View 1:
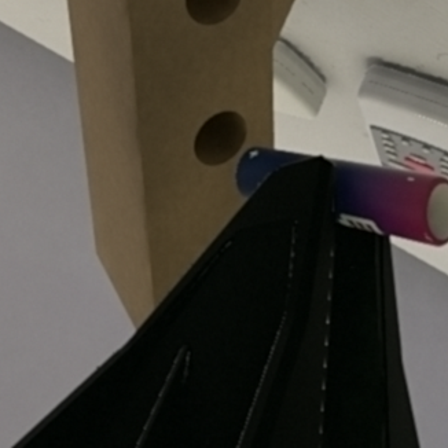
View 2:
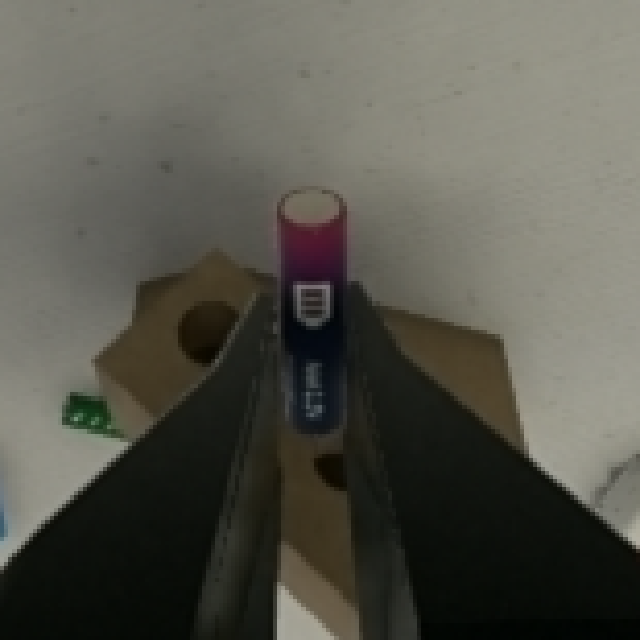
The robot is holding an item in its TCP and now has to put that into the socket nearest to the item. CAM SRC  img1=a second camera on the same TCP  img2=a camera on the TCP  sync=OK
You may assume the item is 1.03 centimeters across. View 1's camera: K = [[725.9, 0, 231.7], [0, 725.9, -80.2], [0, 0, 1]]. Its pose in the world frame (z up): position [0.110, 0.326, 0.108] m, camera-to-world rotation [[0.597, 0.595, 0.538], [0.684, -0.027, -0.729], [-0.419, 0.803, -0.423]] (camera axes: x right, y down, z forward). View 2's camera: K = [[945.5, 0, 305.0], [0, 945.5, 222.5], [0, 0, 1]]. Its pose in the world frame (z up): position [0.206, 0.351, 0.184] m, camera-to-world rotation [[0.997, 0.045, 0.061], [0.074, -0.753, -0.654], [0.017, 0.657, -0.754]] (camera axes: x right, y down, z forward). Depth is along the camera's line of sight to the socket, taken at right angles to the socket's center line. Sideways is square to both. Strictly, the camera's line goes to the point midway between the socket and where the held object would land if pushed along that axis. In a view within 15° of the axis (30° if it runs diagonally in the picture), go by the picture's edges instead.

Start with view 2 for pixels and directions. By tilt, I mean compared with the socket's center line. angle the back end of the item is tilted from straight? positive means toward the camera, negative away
-20.8°

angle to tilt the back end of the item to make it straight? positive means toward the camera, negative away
+20.8°

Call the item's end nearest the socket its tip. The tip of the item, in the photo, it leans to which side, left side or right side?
right

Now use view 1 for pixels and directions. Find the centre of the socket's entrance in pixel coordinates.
(220, 138)

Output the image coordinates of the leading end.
(249, 172)

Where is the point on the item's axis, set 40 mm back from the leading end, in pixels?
(419, 206)

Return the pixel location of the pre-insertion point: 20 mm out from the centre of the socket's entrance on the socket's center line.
(267, 188)

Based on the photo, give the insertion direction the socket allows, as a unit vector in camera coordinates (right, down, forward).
[-0.49, -0.26, 0.83]

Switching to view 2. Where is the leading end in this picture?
(316, 418)

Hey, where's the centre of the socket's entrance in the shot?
(348, 455)

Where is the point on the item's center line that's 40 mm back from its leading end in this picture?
(311, 231)

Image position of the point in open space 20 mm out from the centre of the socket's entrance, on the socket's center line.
(362, 425)

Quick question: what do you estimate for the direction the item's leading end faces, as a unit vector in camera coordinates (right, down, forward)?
[0.02, 0.79, 0.62]

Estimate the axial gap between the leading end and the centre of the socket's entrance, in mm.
20.8 mm

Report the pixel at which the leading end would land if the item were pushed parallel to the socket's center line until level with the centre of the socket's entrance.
(307, 450)

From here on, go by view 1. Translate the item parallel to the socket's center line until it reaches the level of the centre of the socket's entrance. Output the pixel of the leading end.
(201, 120)
